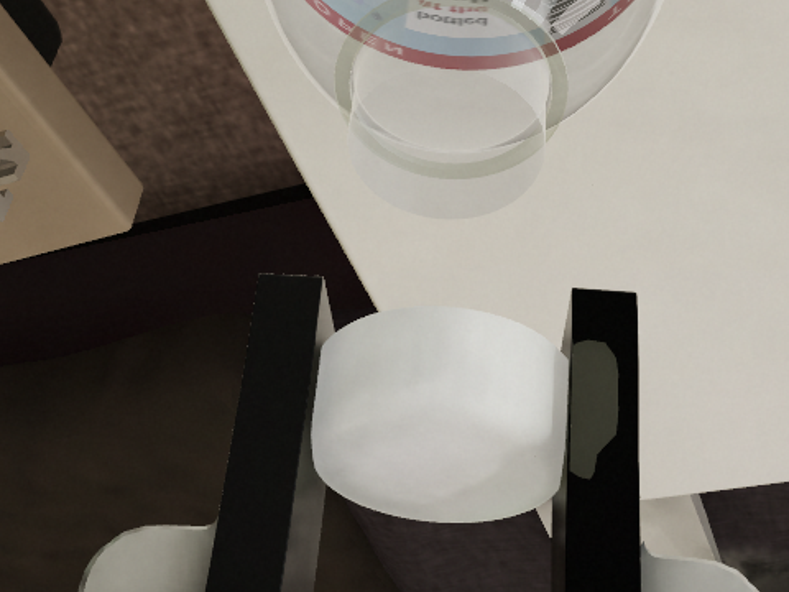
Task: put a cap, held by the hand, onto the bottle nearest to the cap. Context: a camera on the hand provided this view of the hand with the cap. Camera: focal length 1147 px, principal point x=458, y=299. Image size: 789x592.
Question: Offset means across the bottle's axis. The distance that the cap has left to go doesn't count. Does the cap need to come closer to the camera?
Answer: Yes.
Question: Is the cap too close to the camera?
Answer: No.
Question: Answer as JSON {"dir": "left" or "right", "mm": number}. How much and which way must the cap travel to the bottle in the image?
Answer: {"dir": "left", "mm": 1.8}
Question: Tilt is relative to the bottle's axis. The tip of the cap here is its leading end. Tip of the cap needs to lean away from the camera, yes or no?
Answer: Yes
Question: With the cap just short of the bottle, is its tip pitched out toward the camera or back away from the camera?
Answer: Out toward the camera
